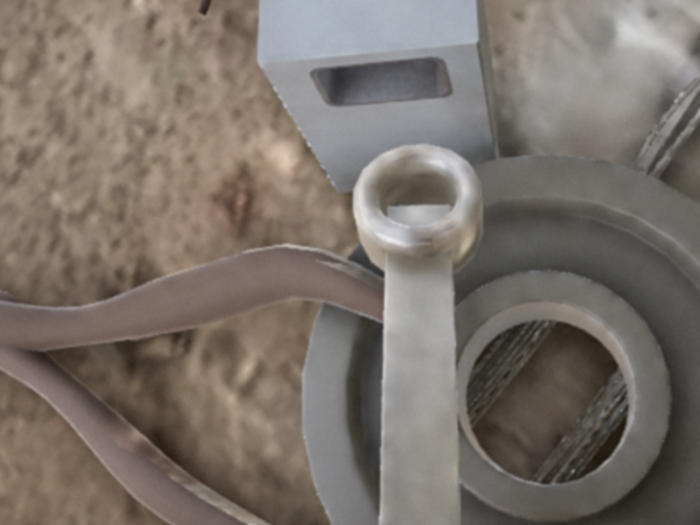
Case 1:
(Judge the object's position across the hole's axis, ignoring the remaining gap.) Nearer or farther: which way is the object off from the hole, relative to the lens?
Nearer
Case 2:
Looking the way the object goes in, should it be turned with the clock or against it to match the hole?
Against it
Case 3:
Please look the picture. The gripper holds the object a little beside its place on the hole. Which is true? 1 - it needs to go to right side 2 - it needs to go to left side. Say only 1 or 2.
2
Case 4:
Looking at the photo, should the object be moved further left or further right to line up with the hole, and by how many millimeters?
Further left, 8 mm
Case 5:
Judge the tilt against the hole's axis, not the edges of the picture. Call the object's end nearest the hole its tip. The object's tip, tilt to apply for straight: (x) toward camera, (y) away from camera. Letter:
x
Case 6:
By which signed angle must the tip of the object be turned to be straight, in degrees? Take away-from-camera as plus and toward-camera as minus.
-17°
